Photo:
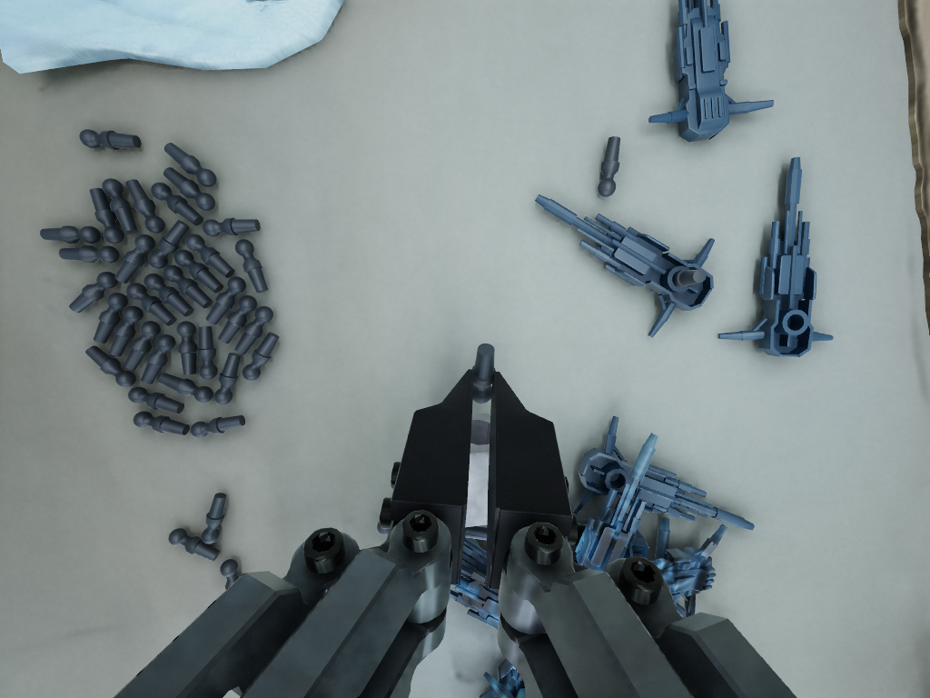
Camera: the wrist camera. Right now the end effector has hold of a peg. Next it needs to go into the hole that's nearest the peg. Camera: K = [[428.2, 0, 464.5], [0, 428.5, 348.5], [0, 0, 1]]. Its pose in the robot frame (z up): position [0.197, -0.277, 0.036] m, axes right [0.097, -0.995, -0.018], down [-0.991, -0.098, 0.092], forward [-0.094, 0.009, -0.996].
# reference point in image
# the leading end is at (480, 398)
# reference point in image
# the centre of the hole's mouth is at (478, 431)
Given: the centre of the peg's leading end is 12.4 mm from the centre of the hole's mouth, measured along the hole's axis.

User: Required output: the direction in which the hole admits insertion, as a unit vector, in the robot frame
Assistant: [-0.93, 0.00, -0.38]
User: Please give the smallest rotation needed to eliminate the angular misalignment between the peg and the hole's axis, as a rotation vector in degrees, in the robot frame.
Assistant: [0, 20, -1]
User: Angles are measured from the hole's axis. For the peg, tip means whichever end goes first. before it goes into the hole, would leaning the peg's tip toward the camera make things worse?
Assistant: no
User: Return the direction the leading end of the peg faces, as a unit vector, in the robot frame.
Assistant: [-0.74, -0.02, -0.67]
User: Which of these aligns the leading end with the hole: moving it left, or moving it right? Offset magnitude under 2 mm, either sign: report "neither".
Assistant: neither
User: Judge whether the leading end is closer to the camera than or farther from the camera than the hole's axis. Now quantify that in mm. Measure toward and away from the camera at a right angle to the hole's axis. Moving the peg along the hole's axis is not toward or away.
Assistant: 0.8 mm farther
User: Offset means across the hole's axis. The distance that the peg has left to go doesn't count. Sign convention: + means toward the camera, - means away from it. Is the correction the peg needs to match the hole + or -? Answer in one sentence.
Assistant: The correction is +.
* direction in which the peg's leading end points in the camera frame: [-0.04, 0.67, 0.74]
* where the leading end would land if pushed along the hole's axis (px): (476, 430)
